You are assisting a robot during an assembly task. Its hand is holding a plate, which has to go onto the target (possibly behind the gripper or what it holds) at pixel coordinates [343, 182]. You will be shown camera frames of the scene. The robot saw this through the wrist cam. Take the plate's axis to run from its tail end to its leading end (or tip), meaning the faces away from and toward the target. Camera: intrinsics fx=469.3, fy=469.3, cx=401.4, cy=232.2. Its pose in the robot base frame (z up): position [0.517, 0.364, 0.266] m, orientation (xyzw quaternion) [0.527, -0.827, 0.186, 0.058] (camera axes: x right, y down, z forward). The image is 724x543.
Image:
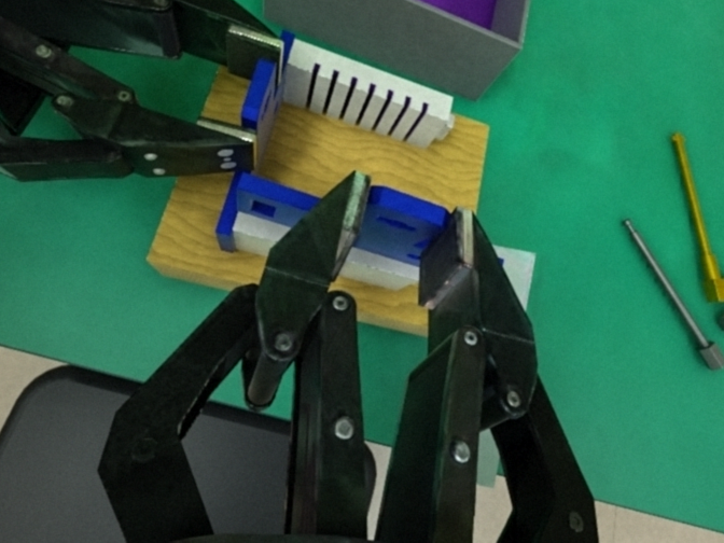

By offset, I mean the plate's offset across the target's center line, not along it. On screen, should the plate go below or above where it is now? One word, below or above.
above
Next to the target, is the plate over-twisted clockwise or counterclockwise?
clockwise
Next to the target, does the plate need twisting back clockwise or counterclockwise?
counterclockwise
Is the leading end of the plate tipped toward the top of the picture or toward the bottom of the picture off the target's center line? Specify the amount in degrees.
4° up
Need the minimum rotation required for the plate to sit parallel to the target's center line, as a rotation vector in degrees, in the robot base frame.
[0, 5, 0]
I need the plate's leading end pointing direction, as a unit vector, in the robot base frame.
[0.08, 0.00, -1.00]
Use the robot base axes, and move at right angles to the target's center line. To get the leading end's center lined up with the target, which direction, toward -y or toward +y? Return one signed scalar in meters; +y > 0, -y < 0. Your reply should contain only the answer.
-0.0172
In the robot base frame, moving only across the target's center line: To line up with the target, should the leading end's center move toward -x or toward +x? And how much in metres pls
0.0361 m +x
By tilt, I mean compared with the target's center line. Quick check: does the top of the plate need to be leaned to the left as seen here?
Yes.
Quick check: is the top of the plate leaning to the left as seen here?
No.
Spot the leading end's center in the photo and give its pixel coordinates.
[358, 241]
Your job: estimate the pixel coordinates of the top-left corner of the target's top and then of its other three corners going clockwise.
[230, 33], [490, 125], [458, 335], [144, 261]
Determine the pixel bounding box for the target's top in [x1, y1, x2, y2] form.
[144, 33, 490, 335]
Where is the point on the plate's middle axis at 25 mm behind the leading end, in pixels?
[374, 231]
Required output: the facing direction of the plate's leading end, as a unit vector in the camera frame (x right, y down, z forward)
[-0.32, 0.18, 0.93]
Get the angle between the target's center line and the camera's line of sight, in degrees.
23
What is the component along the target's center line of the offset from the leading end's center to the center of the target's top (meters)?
0.0372
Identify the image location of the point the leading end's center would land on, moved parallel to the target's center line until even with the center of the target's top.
[343, 259]
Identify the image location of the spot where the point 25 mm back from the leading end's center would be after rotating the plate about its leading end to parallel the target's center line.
[372, 226]
